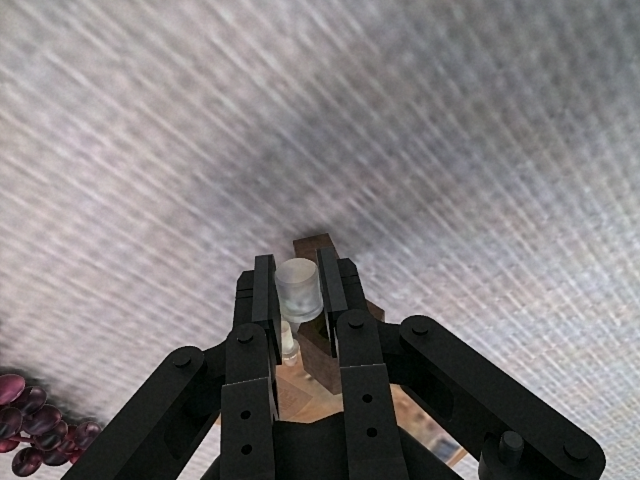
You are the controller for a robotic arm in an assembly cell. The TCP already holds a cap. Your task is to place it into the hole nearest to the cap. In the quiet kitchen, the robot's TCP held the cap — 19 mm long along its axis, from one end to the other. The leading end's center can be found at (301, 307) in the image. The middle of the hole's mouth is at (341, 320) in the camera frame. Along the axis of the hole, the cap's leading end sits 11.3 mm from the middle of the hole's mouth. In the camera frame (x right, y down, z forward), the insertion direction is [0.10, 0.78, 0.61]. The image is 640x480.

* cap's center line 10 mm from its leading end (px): (298, 287)
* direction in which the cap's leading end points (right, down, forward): [0.09, 0.82, 0.56]
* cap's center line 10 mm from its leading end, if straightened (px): (298, 288)
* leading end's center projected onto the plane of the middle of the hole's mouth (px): (305, 326)

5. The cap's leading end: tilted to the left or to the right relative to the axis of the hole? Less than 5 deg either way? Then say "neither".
neither

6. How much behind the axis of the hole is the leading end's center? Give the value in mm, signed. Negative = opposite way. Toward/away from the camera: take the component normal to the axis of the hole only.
-0.6

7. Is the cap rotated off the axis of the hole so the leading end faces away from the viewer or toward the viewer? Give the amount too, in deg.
4 deg toward

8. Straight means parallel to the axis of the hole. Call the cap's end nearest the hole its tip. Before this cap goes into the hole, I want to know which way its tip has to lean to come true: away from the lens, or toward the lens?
Away from the lens
